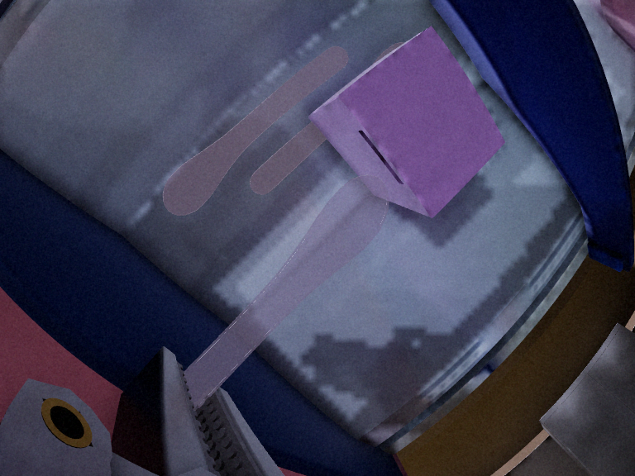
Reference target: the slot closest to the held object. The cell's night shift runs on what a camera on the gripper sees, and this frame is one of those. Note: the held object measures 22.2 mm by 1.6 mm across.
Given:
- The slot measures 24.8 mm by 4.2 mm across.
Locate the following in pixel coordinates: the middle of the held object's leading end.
(384,185)
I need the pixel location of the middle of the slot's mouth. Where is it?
(381,157)
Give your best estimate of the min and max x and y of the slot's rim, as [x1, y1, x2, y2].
[357, 130, 404, 184]
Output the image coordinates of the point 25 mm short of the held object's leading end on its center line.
(338,235)
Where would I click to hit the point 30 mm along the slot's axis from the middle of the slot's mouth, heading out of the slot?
(318,215)
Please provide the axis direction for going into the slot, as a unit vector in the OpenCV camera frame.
[0.74, -0.68, -0.04]
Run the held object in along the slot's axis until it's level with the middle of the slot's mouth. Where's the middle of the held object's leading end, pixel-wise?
(397,173)
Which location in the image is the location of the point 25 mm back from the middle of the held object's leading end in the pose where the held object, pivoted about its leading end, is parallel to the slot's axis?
(331,234)
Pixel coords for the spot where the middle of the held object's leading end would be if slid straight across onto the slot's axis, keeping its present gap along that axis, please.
(368,169)
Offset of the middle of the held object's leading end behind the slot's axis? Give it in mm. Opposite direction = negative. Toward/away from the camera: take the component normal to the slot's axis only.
-2
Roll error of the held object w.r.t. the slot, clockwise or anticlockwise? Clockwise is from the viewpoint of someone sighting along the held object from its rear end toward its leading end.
Clockwise
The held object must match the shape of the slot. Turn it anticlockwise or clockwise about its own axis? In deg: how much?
12 deg anticlockwise
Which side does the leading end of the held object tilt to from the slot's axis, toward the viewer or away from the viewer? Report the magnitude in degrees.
18 deg away
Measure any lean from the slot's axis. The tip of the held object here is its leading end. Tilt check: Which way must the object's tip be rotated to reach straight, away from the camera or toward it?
The tip must be rotated 18° toward the camera.
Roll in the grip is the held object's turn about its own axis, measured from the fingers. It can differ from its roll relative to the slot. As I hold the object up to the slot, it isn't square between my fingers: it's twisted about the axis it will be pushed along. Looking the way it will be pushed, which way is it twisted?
Clockwise
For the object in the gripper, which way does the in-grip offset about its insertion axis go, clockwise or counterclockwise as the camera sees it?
clockwise
